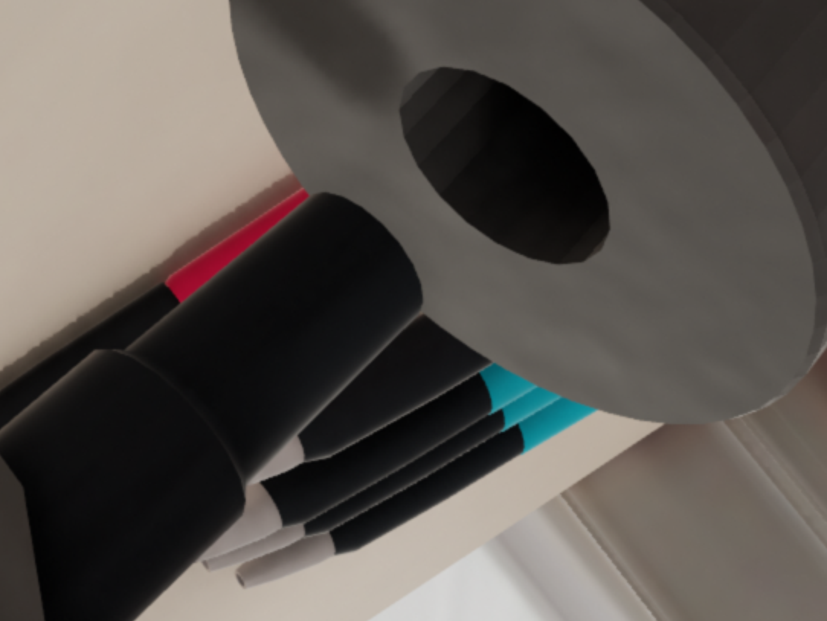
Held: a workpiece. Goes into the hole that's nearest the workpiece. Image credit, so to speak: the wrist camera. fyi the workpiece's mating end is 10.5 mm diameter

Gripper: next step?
Swing the workpiece's tail end 4.5 degrees right, pivoting on its leading end. Move the workpiece 2.2 mm right and 1.8 mm toward the camera. Then guide it straight in.
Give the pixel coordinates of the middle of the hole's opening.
[502, 168]
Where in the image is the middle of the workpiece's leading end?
[361, 257]
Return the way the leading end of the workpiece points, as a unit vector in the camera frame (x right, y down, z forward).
[0.68, -0.60, 0.43]
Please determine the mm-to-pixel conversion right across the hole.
19.9
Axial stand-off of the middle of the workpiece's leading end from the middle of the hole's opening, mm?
8.1 mm
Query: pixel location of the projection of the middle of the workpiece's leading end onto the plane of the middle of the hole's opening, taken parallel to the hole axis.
[457, 153]
